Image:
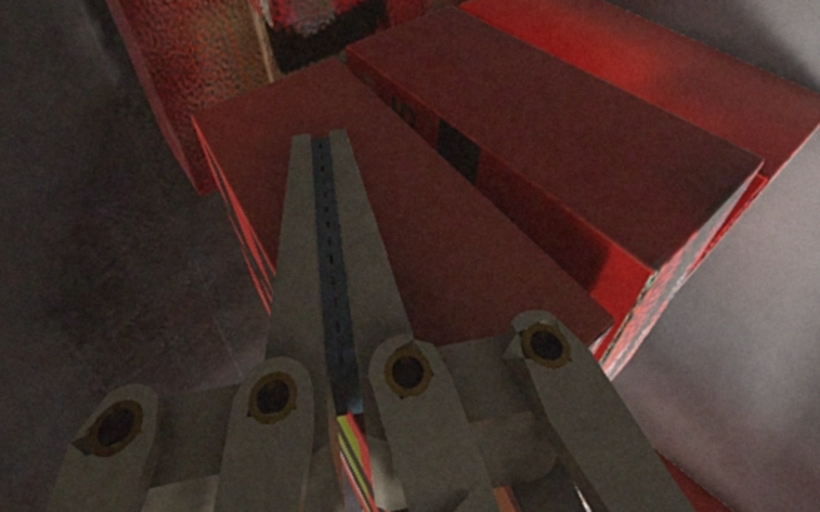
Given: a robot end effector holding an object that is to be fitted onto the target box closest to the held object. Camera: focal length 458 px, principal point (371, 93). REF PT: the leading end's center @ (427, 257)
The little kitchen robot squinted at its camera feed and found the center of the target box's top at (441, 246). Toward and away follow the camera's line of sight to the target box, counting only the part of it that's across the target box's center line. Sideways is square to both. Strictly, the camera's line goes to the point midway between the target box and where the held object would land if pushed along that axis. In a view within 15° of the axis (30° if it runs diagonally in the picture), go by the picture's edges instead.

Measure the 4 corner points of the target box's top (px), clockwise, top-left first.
(343, 43), (658, 274), (545, 458), (357, 235)

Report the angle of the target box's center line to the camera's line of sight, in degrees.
64 degrees

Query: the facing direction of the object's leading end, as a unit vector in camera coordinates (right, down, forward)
[0.84, -0.37, 0.41]

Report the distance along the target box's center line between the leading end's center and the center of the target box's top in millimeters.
5 mm

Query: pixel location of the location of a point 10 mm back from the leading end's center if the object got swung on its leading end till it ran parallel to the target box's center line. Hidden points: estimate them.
(406, 271)

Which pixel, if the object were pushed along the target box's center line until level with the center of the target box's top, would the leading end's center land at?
(436, 250)

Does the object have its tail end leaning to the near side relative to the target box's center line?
No

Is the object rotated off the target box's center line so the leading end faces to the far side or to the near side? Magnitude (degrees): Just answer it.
Near side, 3 degrees

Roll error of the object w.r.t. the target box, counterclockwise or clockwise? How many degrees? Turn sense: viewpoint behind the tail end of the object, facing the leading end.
Clockwise, 2 degrees

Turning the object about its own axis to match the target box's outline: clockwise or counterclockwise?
Counterclockwise

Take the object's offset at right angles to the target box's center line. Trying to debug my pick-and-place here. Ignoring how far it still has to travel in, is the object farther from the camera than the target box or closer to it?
Farther

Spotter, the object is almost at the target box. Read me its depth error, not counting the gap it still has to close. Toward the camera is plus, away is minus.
-6 mm

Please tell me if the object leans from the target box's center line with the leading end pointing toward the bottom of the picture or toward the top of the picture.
Down

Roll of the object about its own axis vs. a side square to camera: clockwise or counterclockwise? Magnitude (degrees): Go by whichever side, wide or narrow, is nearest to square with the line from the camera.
Counterclockwise, 24 degrees
